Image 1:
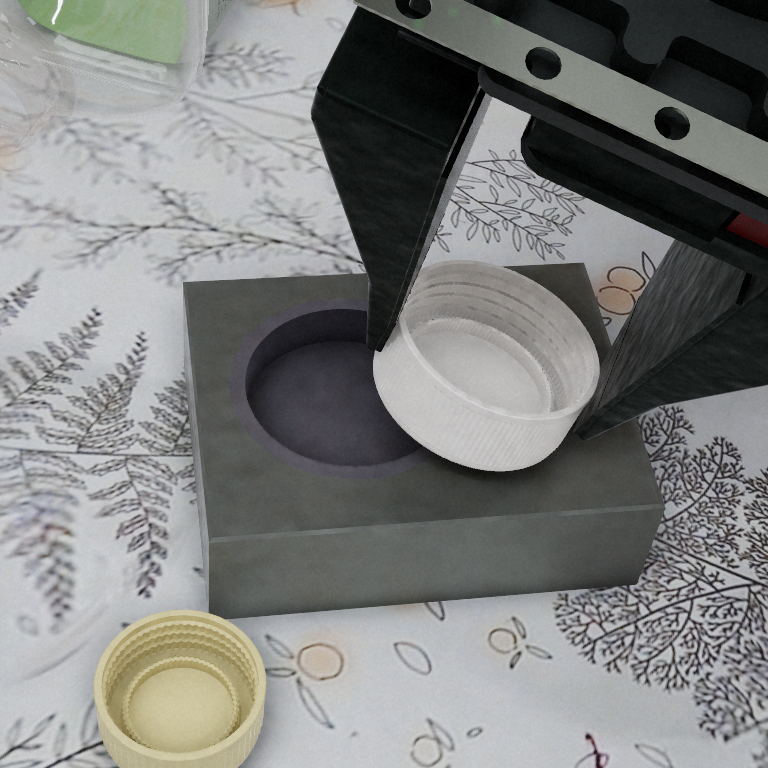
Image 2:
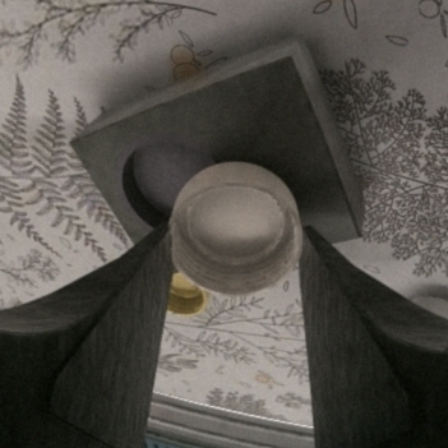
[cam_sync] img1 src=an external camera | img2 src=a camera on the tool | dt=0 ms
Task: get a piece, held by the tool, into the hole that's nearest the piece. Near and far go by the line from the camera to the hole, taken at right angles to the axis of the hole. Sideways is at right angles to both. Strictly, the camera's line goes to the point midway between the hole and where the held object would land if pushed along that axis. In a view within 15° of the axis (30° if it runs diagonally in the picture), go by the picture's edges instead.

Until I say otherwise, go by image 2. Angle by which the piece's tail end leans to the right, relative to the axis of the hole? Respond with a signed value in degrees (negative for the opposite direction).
9
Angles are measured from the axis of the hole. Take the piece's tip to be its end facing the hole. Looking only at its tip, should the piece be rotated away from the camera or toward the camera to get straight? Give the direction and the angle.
Toward the camera, 12°
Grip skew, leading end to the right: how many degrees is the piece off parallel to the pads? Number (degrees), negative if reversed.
0
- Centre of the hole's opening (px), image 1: (349, 384)
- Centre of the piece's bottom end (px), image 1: (467, 394)
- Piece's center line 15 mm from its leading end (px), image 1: (497, 341)
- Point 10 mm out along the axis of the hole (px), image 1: (352, 350)
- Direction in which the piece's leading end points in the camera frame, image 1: [-0.33, 0.66, 0.67]
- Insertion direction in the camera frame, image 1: [-0.09, 0.65, 0.75]
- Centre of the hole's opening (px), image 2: (175, 192)
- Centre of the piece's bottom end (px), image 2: (235, 216)
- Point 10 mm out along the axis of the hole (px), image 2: (164, 208)
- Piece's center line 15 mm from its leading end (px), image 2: (234, 241)
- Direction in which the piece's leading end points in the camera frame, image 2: [0.04, -0.45, 0.89]
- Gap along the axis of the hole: 7.4 mm
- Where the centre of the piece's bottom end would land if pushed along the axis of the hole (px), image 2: (241, 203)
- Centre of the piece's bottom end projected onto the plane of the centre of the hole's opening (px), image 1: (462, 419)
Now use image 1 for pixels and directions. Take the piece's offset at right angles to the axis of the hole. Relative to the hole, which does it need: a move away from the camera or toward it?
away
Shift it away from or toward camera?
Away
